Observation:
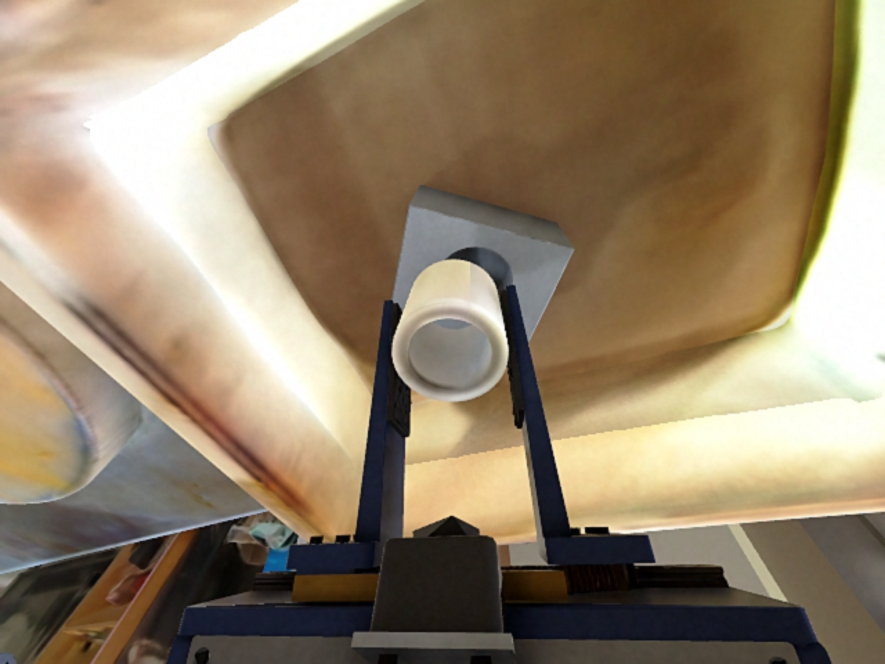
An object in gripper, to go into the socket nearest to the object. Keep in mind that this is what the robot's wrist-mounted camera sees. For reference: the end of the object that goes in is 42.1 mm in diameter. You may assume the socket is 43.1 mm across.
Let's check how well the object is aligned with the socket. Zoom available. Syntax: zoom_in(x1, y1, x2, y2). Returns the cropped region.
zoom_in(310, 170, 570, 430)
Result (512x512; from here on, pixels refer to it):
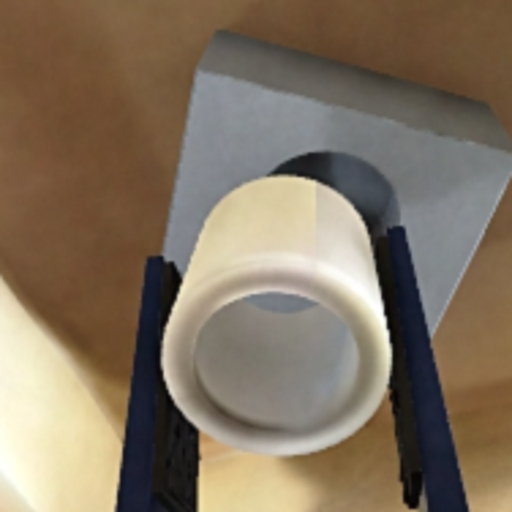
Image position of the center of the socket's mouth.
(323, 223)
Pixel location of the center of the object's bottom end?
(284, 258)
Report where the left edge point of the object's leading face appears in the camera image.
(198, 256)
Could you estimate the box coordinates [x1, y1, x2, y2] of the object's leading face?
[198, 174, 370, 331]
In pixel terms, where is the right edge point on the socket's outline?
(400, 224)
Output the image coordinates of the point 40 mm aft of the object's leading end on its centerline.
(277, 345)
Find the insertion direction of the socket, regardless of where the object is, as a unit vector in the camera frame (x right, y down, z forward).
[0.06, -0.57, 0.82]
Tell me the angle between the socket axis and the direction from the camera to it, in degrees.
27 degrees
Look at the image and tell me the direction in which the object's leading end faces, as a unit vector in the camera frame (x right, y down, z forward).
[0.06, -0.50, 0.87]
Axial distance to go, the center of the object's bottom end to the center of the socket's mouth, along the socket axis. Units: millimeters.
31.7 mm
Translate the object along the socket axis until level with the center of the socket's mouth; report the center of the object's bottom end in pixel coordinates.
(288, 202)
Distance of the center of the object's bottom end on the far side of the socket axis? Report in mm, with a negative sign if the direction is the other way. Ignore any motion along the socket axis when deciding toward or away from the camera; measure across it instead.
-6.4
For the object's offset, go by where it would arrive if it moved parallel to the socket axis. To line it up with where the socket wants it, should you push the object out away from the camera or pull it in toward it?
Push out
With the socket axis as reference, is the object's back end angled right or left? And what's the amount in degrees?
0 degrees
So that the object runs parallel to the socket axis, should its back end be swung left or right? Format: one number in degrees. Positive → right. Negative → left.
0
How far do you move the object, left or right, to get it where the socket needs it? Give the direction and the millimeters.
10.2 mm right
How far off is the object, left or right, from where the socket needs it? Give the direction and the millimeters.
10.2 mm left
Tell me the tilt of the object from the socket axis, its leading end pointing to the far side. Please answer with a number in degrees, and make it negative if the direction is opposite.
5
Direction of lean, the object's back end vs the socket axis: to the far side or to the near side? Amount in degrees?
Near side, 5 degrees
